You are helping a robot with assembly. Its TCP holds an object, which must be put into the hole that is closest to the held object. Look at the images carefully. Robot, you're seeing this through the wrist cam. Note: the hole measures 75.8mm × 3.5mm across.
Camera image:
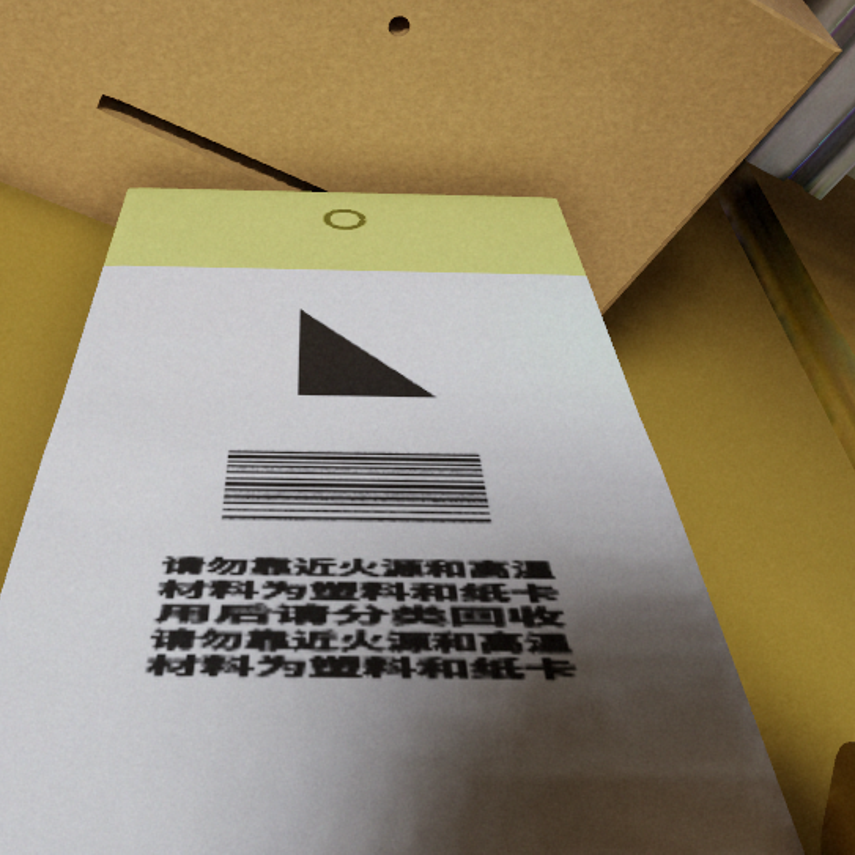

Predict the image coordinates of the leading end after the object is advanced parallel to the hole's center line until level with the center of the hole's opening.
[342, 174]
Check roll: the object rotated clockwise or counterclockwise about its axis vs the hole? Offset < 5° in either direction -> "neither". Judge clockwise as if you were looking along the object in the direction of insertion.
Counterclockwise
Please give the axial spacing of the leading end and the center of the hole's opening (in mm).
6.4 mm
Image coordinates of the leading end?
[343, 194]
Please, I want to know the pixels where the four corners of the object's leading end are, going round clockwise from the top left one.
[142, 187], [542, 196], [541, 201], [143, 192]
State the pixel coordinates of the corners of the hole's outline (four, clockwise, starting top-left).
[102, 92], [483, 259], [473, 272], [95, 109]
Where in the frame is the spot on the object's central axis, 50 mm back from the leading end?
[350, 371]
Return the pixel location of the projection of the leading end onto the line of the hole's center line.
[300, 209]
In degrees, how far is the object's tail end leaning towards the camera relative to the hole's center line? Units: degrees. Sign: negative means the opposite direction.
5
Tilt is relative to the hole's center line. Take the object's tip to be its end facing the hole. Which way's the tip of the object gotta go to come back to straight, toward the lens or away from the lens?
Toward
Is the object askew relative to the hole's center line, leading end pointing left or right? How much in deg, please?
0°
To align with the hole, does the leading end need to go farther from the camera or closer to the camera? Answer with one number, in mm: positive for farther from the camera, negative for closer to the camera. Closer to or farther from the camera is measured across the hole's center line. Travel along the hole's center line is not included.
3.0
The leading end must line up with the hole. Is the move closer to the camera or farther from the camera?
Farther
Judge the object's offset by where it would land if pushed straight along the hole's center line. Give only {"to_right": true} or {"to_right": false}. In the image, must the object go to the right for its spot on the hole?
{"to_right": false}
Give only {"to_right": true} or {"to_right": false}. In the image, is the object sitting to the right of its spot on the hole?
{"to_right": true}
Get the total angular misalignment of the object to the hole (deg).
6°
